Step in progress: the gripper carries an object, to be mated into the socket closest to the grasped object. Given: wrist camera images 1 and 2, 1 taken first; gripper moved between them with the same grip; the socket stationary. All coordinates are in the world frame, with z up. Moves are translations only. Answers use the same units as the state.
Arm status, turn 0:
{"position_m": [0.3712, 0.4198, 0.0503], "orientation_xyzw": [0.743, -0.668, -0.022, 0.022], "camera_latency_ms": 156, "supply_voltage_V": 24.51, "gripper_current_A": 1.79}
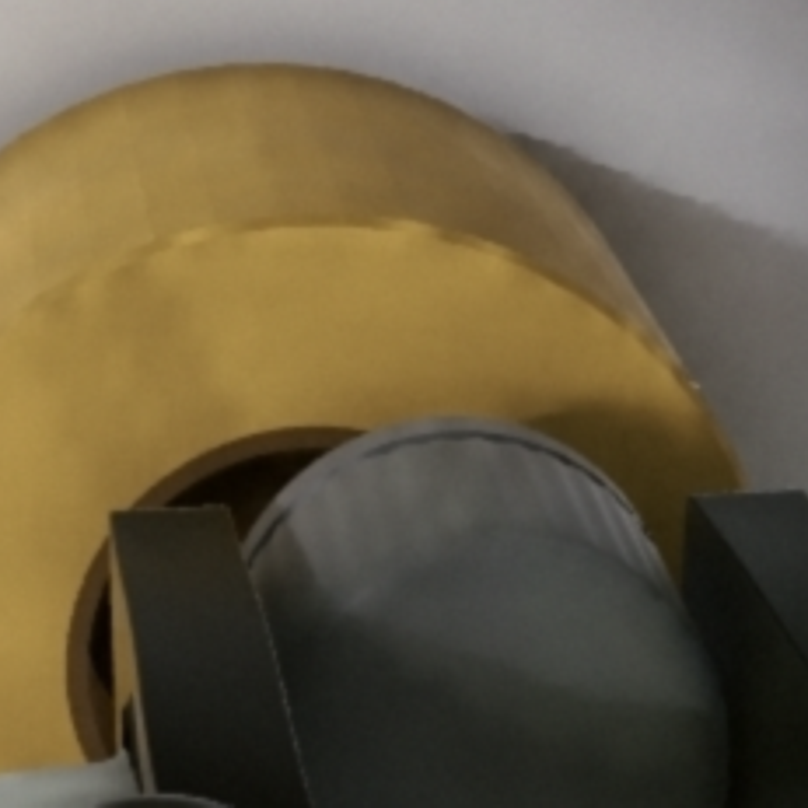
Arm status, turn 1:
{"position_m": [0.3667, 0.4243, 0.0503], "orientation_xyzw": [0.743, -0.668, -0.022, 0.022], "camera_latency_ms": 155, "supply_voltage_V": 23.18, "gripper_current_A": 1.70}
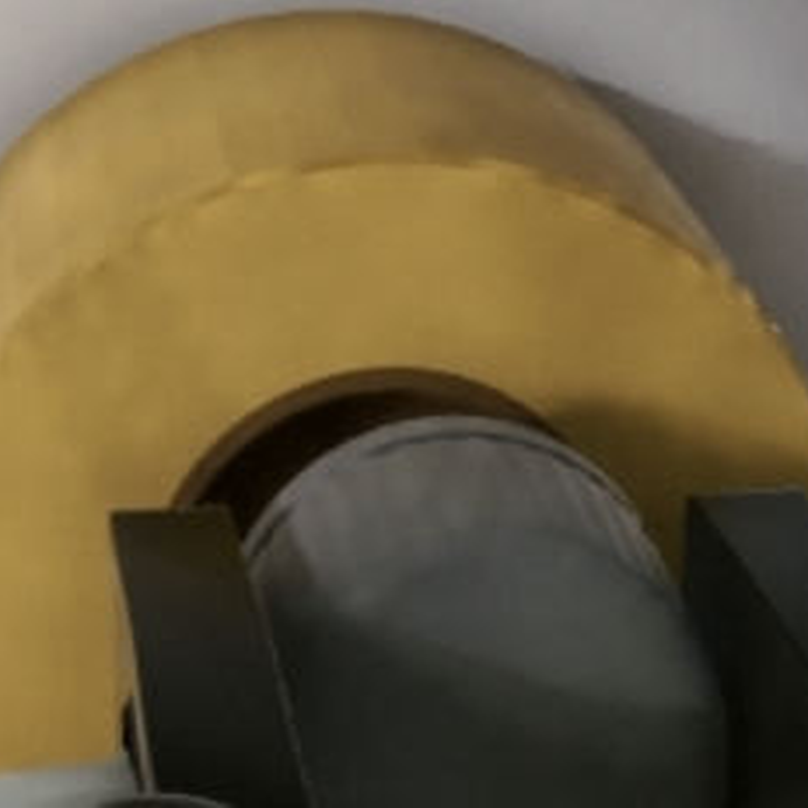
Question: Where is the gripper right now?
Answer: [0.3667, 0.4243, 0.0503]
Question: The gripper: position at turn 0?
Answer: [0.3712, 0.4198, 0.0503]
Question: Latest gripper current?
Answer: 1.70 A
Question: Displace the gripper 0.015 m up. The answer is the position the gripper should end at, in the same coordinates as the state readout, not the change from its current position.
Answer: [0.3667, 0.4243, 0.0653]
